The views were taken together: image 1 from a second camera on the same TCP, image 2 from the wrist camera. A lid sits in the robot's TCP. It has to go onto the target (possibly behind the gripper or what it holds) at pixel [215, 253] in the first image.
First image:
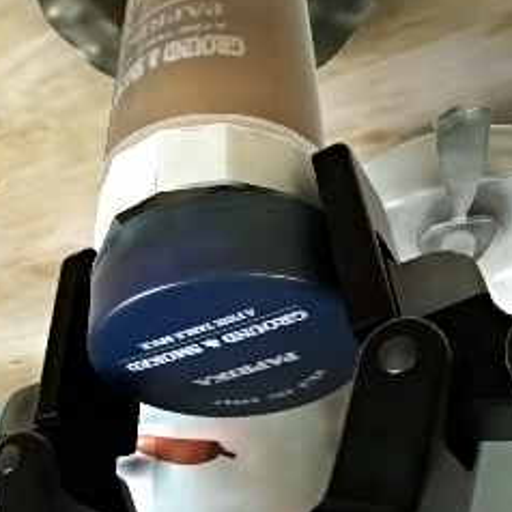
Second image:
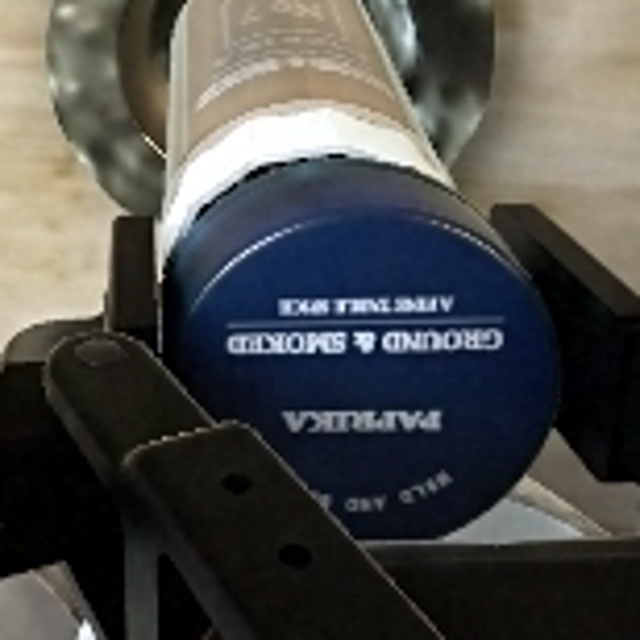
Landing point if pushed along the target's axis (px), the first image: (231, 258)
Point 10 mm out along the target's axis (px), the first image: (214, 300)

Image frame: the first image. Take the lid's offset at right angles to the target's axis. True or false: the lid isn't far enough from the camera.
False
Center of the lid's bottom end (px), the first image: (231, 285)

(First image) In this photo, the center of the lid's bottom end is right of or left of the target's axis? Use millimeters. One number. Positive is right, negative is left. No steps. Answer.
3.0

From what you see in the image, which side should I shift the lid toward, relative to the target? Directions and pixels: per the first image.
The left

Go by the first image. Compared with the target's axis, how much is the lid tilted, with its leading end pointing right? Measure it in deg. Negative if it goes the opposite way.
-1.4
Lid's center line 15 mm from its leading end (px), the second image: (360, 388)
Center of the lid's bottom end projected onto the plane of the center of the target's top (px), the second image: (330, 305)
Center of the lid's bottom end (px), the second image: (335, 328)
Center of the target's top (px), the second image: (319, 286)
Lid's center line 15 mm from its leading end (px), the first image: (233, 355)

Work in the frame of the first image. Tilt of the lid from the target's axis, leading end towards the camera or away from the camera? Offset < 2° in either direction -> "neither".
Away

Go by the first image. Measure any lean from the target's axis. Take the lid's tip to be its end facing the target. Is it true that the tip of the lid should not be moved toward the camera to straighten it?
No

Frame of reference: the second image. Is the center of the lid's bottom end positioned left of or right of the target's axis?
Right

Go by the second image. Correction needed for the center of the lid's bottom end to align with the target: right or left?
Left
